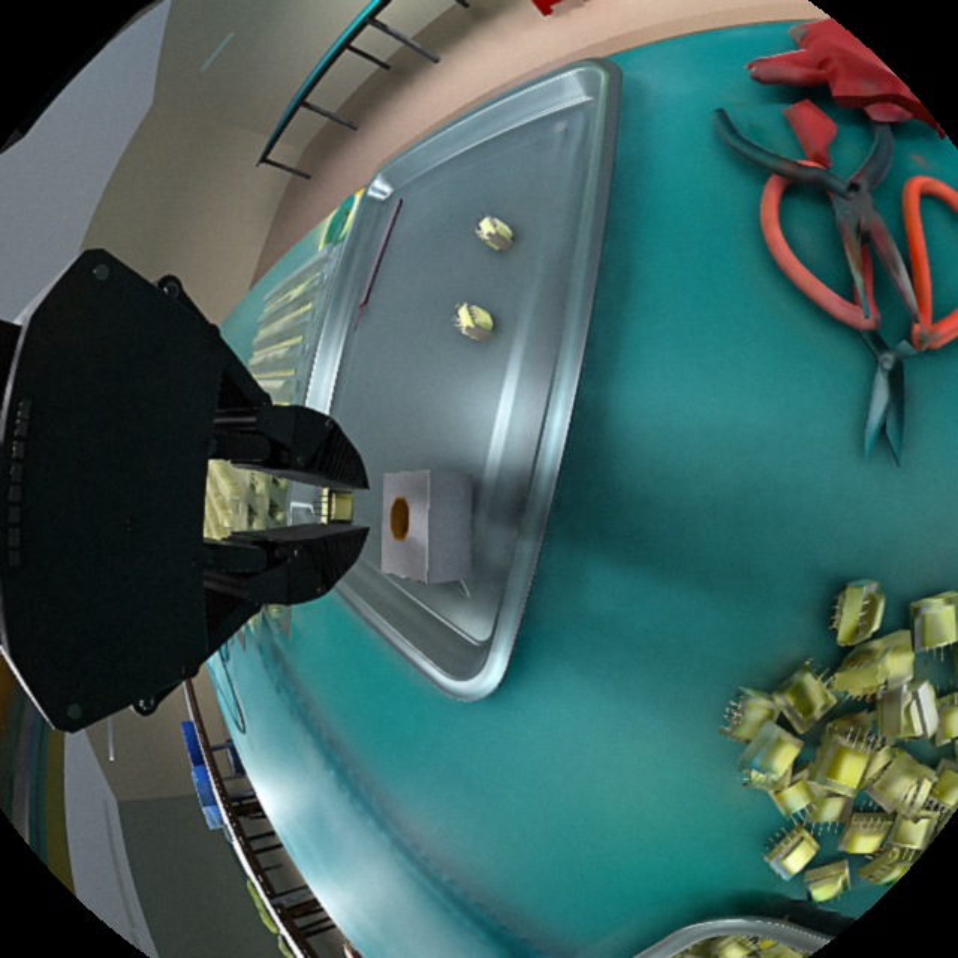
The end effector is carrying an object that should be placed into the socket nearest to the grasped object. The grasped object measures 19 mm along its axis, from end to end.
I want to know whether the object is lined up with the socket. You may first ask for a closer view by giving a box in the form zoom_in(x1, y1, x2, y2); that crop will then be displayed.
zoom_in(260, 430, 410, 580)
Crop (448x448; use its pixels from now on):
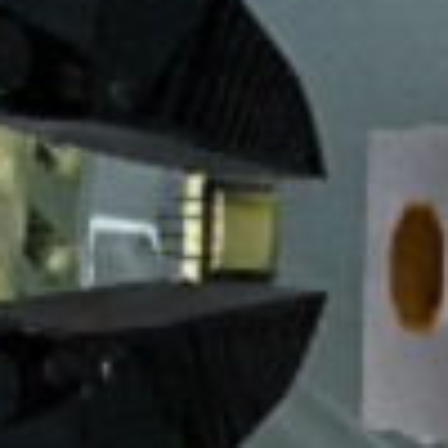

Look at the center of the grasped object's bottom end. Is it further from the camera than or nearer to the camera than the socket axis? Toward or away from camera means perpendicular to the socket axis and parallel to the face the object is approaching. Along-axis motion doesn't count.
further

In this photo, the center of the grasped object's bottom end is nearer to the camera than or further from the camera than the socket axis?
further

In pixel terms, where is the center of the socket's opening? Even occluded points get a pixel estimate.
(416,266)

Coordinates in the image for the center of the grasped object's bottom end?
(270,231)

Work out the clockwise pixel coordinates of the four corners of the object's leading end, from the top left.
(263,179), (282,178), (277,286), (258,283)

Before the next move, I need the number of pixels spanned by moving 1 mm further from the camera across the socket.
3.4

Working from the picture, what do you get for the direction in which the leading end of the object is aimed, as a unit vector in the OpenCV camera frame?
[0.68, 0.08, 0.72]

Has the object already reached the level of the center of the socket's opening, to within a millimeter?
no

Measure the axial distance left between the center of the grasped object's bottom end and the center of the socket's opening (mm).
20.1 mm

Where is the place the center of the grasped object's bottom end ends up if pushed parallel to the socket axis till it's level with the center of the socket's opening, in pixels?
(370,235)
